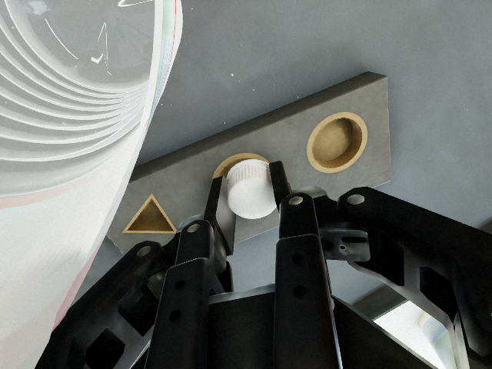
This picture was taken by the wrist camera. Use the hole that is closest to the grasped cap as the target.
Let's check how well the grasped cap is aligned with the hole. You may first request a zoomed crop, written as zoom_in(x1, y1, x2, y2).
zoom_in(190, 100, 320, 230)
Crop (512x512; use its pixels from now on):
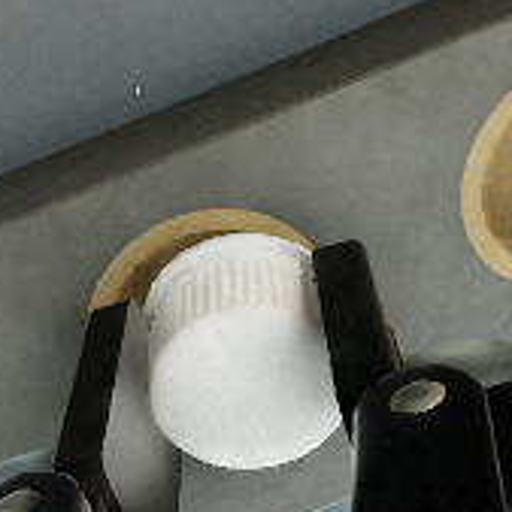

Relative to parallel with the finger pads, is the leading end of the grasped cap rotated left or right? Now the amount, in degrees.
0.0°
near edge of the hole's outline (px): [176, 238]
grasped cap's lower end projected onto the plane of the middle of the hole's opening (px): [233, 295]
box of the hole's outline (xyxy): [108, 229, 314, 412]
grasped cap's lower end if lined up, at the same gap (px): [223, 350]
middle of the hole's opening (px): [213, 325]
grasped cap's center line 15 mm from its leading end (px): [249, 389]
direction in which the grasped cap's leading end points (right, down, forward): [-0.03, -0.59, 0.81]
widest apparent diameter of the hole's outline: 210 px
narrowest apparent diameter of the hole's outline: 178 px

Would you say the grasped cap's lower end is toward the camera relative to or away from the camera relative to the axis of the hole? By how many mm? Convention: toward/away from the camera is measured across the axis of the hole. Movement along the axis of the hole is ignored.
toward, 3.4 mm
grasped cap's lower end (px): [244, 319]
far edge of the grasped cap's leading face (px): [274, 392]
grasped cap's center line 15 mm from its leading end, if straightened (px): [270, 378]
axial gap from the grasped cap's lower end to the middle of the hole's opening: 7.0 mm
